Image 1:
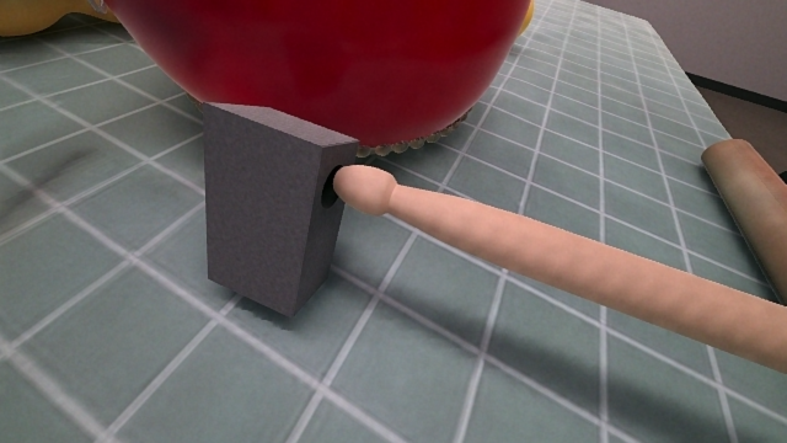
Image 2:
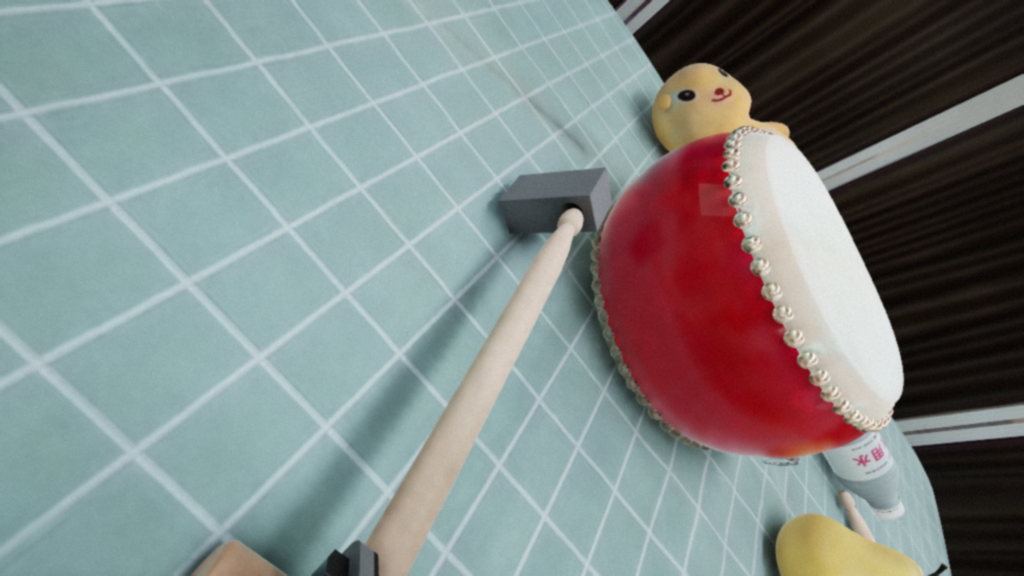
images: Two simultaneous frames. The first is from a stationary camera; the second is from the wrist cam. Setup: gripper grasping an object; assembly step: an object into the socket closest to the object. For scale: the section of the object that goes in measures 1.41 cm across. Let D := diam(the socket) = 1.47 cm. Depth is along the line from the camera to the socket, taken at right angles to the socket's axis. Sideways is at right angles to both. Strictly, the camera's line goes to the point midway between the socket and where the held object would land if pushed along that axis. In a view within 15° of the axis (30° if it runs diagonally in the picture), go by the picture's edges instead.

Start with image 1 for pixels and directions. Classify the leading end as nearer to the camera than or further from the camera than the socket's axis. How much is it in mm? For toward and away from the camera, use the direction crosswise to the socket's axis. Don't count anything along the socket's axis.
1.7 mm nearer

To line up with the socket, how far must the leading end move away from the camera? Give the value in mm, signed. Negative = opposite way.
+1.7

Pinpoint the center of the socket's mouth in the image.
[333, 187]

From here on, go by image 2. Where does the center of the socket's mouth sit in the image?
[571, 213]

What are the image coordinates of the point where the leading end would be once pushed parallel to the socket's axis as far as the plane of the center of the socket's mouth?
[576, 212]

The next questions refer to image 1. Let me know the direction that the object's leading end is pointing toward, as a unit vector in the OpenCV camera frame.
[-0.93, -0.35, 0.12]

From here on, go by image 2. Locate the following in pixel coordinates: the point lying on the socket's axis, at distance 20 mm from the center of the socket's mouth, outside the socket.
[560, 231]

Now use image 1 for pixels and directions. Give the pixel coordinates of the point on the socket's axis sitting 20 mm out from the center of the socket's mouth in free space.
[392, 210]

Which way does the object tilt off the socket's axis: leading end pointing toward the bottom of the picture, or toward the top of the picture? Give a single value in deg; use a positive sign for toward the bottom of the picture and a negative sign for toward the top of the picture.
+1

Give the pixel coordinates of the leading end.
[337, 178]

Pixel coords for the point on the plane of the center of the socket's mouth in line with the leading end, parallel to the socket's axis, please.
[335, 177]

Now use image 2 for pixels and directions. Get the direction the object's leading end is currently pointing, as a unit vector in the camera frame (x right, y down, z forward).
[0.38, -0.63, 0.68]

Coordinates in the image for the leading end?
[575, 213]

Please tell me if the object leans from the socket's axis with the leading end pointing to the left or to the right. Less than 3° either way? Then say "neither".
neither

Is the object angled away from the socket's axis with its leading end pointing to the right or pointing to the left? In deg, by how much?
1° left
